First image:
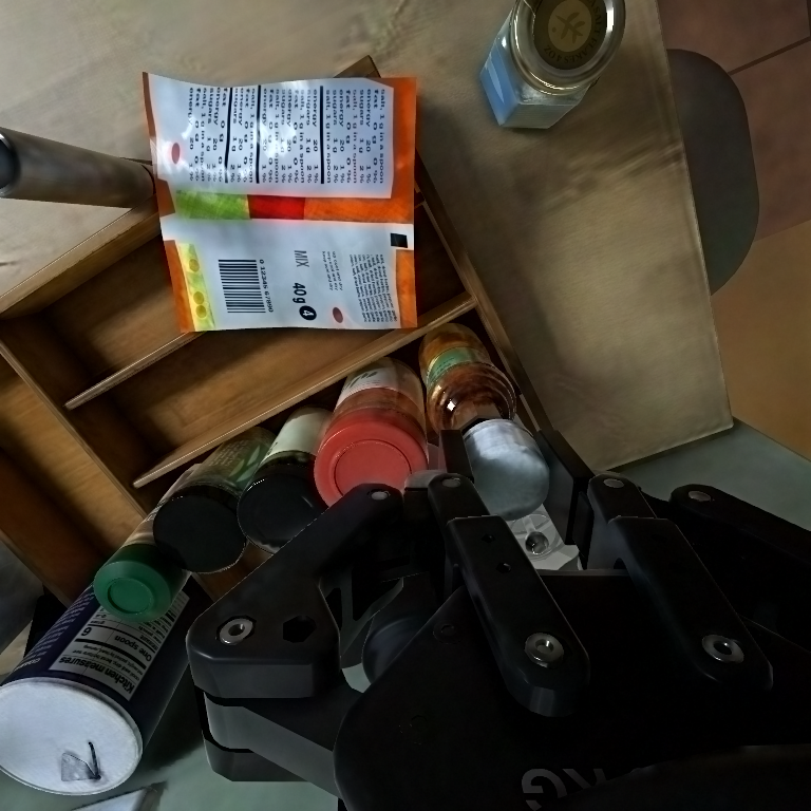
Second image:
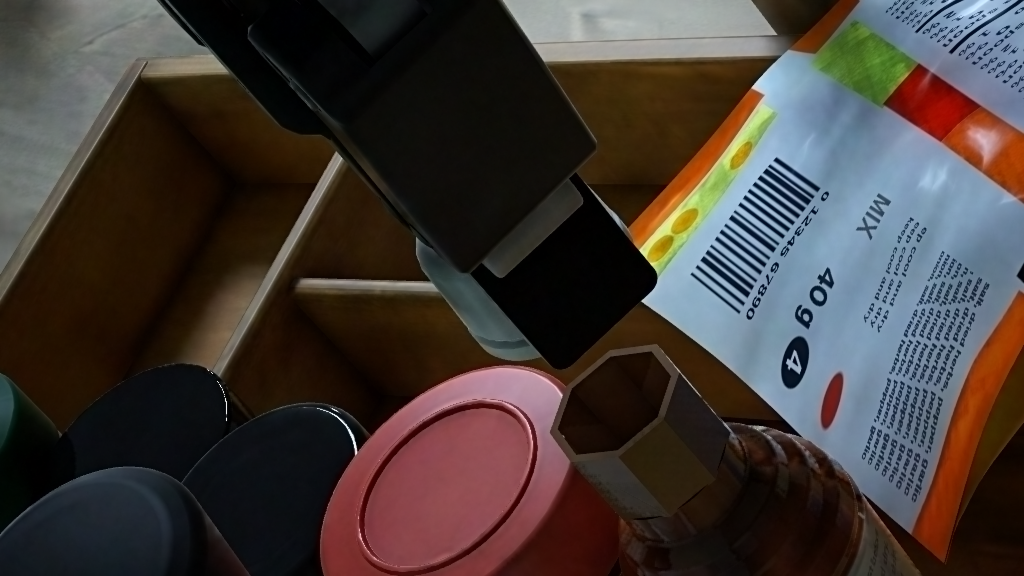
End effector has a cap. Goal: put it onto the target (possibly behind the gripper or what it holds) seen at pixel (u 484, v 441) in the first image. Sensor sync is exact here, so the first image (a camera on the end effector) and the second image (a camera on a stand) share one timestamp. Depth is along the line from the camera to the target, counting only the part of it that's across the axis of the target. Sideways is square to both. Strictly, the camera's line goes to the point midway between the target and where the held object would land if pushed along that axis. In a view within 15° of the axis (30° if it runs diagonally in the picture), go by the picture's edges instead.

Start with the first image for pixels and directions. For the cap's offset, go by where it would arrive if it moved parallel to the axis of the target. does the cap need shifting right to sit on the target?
no
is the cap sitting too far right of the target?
yes
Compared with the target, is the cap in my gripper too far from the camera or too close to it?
It's too close to the camera.
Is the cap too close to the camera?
Yes.
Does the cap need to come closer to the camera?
No.
